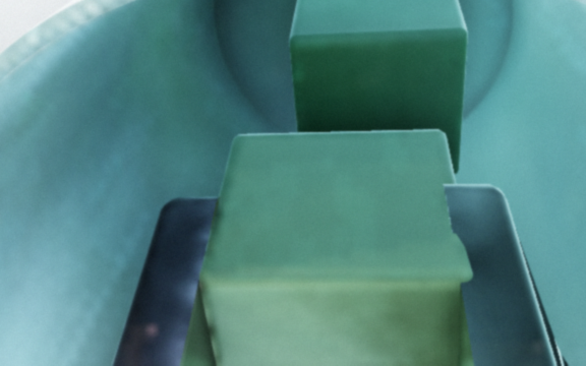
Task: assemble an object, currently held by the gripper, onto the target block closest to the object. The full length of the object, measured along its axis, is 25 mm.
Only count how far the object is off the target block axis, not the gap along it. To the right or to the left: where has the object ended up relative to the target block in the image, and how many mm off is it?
To the left, 5.1 mm

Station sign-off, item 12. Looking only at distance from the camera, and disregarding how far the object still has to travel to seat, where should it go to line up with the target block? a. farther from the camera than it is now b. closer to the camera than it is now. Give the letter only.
b

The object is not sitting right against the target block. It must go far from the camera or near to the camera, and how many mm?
Near to the camera, by 2.5 mm.

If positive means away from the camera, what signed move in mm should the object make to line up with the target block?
-2.5 mm
